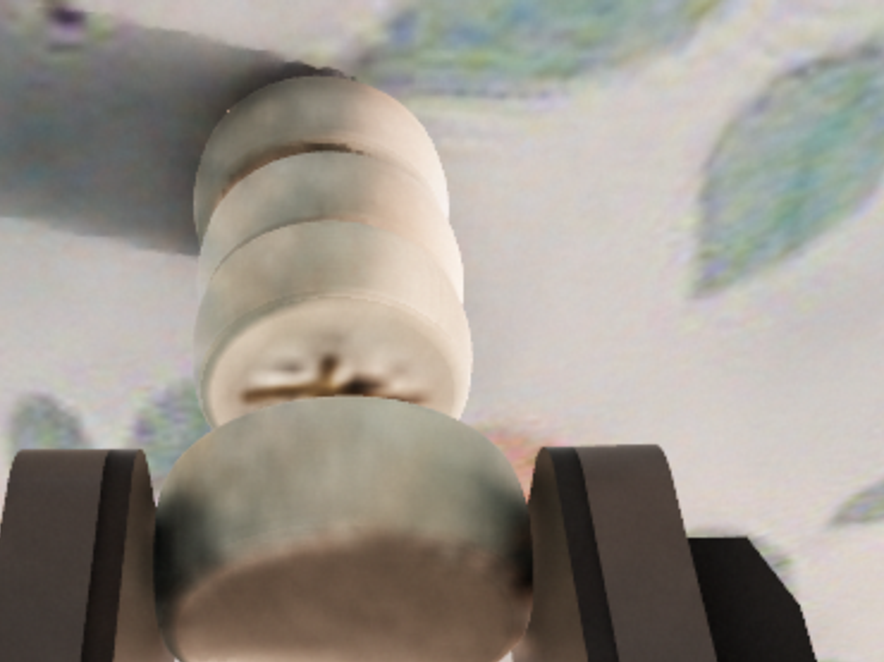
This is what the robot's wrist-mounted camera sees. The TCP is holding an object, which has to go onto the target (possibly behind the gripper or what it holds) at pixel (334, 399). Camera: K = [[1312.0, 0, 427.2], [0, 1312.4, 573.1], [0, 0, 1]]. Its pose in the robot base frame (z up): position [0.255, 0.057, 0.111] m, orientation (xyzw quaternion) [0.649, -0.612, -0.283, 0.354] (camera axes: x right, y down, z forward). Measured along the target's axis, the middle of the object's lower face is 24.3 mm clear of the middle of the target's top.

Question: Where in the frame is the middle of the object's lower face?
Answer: [341, 500]
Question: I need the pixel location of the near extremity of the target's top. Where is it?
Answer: [330, 294]
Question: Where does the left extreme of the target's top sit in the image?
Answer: [195, 403]
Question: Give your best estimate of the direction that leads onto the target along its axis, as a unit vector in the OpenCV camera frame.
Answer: [-0.07, -0.81, 0.59]
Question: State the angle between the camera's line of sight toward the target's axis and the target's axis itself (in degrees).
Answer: 46°
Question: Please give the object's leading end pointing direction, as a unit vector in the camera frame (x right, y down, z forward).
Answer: [-0.06, -0.86, 0.51]
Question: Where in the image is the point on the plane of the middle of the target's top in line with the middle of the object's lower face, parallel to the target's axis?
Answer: [333, 258]
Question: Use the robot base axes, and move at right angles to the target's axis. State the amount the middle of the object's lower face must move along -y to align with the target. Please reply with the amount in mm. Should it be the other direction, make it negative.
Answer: 1
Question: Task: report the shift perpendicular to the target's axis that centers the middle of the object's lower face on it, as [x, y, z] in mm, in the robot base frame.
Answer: [-15.7, -0.6, 0.0]
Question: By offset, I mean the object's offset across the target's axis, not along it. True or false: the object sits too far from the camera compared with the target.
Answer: False
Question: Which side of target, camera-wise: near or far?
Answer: Near.
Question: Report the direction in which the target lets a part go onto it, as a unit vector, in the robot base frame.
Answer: [0.00, 0.00, -1.00]
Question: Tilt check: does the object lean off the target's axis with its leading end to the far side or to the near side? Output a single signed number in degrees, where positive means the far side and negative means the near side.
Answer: -5
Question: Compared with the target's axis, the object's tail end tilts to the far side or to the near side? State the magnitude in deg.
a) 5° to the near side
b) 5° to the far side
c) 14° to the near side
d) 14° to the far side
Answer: b
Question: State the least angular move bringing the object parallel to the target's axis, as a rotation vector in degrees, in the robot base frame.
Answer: [0, 5, 0]
